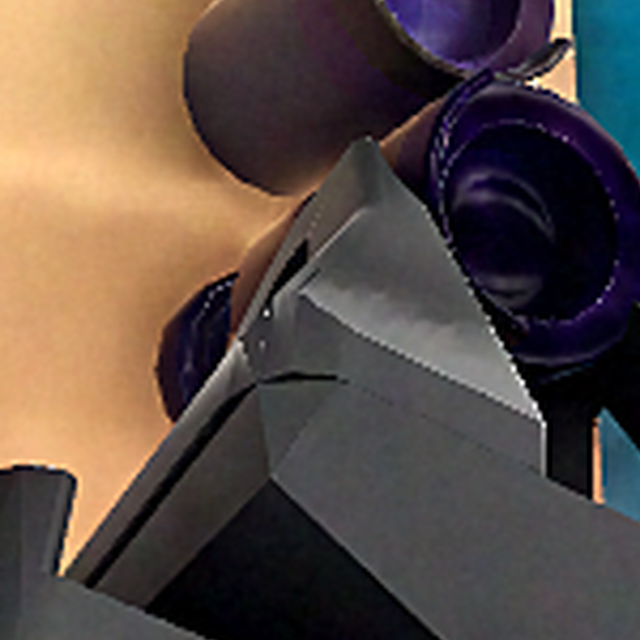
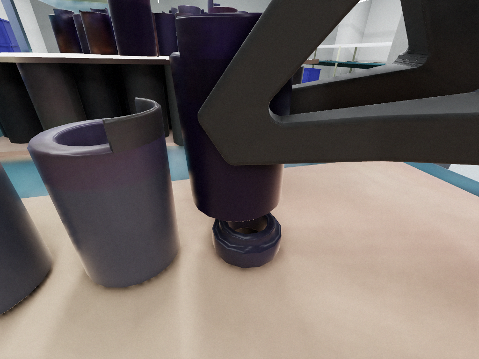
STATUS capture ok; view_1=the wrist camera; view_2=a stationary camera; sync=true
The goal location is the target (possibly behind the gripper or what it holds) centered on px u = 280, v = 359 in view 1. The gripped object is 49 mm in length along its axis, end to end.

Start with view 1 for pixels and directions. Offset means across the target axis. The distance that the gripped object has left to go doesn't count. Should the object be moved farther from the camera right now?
No

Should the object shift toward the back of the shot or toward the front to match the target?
Toward the front

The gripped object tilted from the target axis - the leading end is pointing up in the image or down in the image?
down

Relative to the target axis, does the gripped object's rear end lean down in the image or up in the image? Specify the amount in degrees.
up, 4°

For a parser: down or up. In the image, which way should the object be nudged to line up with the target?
down

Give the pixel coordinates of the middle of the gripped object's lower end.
[345, 327]

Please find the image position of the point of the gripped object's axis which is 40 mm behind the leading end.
[515, 230]

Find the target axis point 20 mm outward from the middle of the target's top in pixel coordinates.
[356, 330]

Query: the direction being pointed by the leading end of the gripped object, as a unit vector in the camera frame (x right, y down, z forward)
[-0.38, 0.28, 0.88]

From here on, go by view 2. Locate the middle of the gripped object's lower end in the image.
[236, 193]

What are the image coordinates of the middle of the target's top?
[247, 219]

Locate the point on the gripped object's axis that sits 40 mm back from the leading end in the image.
[232, 65]

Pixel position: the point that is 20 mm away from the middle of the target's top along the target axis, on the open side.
[250, 169]

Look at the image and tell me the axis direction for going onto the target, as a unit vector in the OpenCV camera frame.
[-0.03, 0.87, 0.49]

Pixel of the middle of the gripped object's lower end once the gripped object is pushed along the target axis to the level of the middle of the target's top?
[236, 212]

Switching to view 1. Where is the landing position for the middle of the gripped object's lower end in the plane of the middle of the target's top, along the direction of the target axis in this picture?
[312, 340]
